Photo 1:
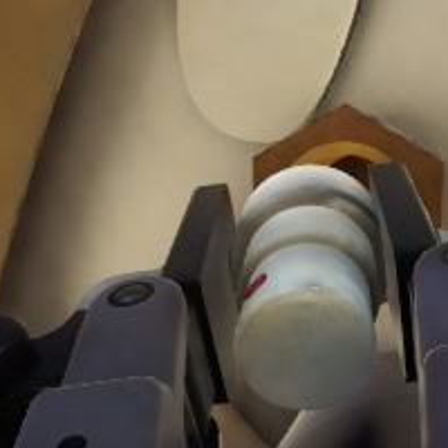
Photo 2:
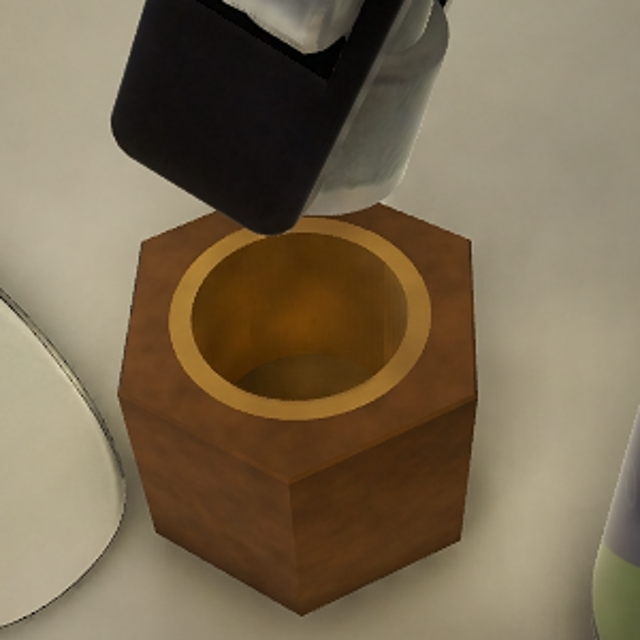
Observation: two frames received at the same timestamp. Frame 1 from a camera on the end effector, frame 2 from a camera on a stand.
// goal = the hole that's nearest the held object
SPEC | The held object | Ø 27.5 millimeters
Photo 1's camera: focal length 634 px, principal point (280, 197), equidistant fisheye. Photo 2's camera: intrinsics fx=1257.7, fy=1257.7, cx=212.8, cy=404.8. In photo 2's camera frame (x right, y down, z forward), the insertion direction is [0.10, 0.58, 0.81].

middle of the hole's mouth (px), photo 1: (343, 215)
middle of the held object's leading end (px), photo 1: (310, 235)
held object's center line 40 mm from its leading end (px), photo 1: (311, 331)
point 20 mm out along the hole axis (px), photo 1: (325, 225)
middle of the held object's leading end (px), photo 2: (288, 136)
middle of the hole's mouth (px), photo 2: (298, 312)
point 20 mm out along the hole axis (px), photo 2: (291, 207)
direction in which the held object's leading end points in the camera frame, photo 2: [-0.19, 0.64, 0.74]
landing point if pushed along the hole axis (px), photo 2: (300, 314)
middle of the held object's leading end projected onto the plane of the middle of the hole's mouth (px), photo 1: (342, 217)
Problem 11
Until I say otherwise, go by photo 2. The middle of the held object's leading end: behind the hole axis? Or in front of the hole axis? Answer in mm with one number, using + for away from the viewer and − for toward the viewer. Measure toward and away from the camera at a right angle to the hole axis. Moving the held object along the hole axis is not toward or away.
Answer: -0.5
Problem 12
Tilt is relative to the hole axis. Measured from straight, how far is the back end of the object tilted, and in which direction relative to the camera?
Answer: 5°, away from the camera
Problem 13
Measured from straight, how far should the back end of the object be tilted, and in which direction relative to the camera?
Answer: 5°, toward the camera
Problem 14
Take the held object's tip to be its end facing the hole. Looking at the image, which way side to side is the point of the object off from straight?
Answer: Left
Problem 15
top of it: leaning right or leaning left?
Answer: right
